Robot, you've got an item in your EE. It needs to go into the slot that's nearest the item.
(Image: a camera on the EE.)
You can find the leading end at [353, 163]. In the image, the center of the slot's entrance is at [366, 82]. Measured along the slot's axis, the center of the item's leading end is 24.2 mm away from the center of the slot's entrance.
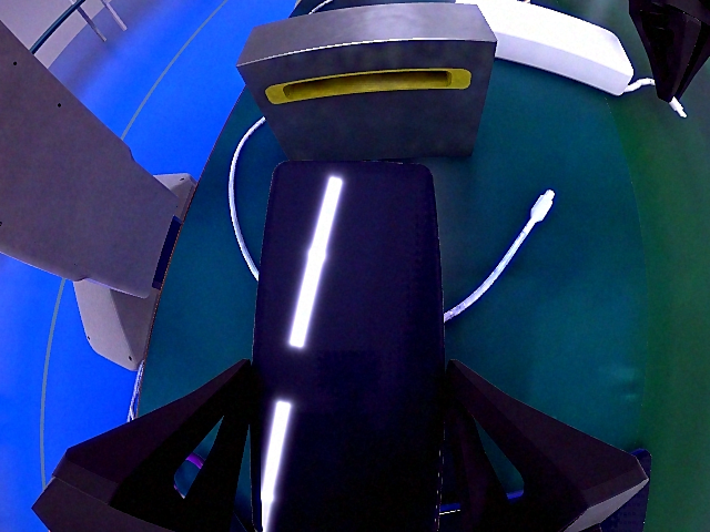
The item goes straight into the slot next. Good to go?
No. Roll the item 9.6° anticlockwise, as seen from its tail end. Move the item 0.5 cm to the right and 2.9 cm toward the viewer. Then slide it straight in.
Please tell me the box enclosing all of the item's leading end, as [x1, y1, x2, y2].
[279, 158, 426, 171]
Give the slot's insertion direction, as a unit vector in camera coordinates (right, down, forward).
[0.02, -0.95, 0.30]
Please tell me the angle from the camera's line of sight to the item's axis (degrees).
53.9°
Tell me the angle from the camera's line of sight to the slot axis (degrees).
39.2°
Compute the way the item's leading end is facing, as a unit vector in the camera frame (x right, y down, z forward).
[0.02, -0.95, 0.30]
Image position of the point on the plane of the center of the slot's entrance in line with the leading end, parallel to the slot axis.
[354, 125]
